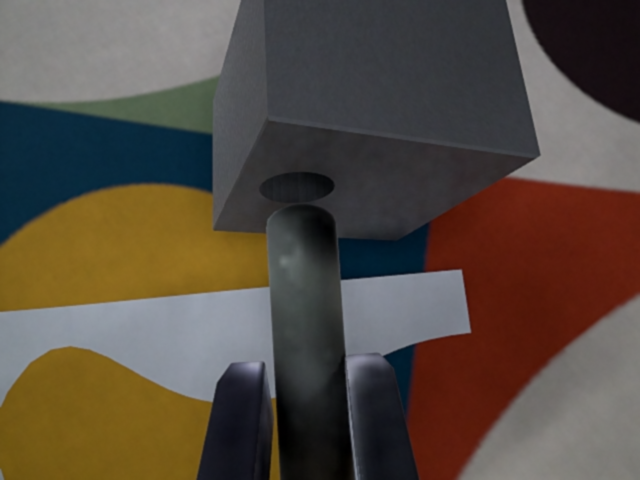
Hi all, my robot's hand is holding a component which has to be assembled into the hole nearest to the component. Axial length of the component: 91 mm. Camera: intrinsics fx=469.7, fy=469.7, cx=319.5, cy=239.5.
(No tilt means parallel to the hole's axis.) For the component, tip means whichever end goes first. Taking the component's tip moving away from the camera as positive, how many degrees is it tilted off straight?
-10.6°
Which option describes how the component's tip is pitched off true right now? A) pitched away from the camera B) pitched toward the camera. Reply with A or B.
B
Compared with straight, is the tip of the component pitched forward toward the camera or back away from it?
The tip is pitched forward toward the camera.
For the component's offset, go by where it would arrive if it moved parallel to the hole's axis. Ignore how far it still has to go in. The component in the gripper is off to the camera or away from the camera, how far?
Away from the camera, 1.8 mm.
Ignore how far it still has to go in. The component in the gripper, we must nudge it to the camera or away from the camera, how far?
To the camera, 1.8 mm.
